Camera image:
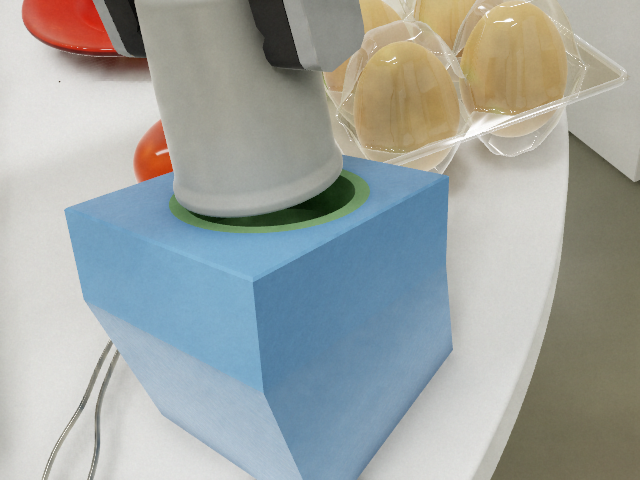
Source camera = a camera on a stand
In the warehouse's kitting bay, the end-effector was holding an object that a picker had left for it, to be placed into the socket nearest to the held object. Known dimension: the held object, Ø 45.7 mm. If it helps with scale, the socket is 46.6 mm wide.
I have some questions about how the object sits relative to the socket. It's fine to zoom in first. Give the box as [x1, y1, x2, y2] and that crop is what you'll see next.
[140, 0, 490, 350]
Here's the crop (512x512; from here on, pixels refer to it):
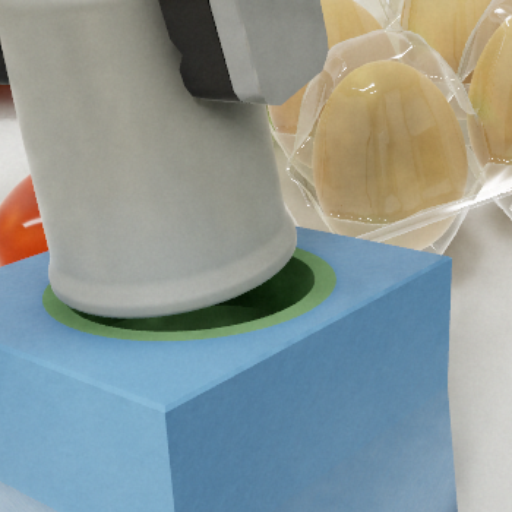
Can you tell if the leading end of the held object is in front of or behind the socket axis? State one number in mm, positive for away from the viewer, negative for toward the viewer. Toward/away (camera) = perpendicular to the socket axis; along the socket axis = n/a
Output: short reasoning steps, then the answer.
Leading end at [174, 258], socket at [190, 282]
Gap along the axis ≈ 5.1 mm
Pushed straight in, it lands at [176, 284]
Its miss has a component of 1.0 px toward the viewer
Scale that way ≈ 1.83 px/mm
Offset = 1.0 / 1.83 = 0.5 mm
Answer: -0.5
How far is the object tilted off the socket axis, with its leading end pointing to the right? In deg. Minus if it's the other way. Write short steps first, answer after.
Leading end at [174, 258]
30 mm back along its center line: [140, 98]
If it were straight, that would be at [159, 92]
The difference has a component of 19.9 px to the left
At about 5.9 px/mm, that's 19.9 / 5.9 = 3.4 mm
Its tail end leans asin(3.4 / 30) = 7° that way, so its leading end points to the right
Answer: +7
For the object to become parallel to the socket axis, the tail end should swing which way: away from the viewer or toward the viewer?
away
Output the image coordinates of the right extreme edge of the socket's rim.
[313, 272]
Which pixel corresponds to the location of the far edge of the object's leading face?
[170, 212]
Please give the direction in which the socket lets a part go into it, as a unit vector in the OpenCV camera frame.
[0.05, 0.91, 0.41]
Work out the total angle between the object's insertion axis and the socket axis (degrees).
9
